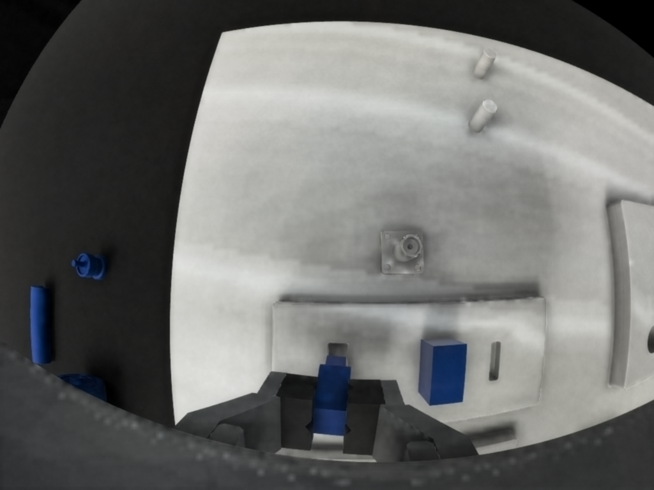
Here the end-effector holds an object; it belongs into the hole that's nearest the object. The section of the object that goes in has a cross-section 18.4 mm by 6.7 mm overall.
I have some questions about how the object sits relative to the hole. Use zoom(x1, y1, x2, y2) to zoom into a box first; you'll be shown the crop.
zoom(260, 280, 410, 430)
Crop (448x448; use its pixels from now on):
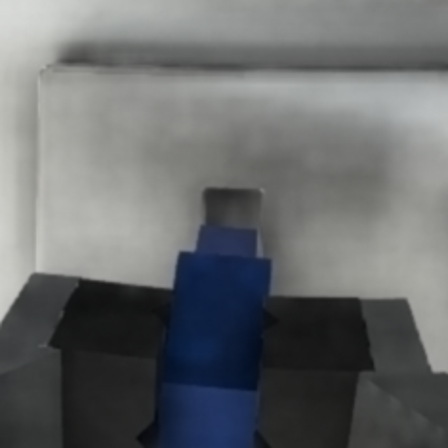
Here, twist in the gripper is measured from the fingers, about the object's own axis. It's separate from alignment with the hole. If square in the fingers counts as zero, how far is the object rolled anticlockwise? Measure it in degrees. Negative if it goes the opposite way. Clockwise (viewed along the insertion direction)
-1.1
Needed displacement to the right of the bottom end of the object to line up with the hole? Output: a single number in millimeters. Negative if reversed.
+0.8
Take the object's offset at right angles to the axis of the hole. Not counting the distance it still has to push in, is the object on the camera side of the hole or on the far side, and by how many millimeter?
On the far side, 2.5 mm.
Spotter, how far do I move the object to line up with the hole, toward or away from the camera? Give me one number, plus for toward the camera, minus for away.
+2.5 mm
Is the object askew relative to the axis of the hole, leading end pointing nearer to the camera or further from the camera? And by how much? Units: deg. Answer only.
Nearer, 14.9 degrees
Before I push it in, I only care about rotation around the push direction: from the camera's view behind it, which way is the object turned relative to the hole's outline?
Clockwise
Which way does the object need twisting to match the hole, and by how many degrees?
Counterclockwise, 3.8°
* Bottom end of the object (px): [223, 294]
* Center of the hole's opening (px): [231, 263]
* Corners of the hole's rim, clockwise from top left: [202, 187], [263, 188], [260, 336], [199, 335]
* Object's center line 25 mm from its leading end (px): [207, 424]
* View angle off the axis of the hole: 14.4 degrees
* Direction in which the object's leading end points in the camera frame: [0.08, -0.09, 0.99]
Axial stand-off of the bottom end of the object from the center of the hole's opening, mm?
Hard to tell when looking along the axis: roughly 0 to 12 mm. A side view would settle it.
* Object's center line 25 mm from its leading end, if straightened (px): [218, 368]
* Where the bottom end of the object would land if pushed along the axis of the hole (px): [224, 282]
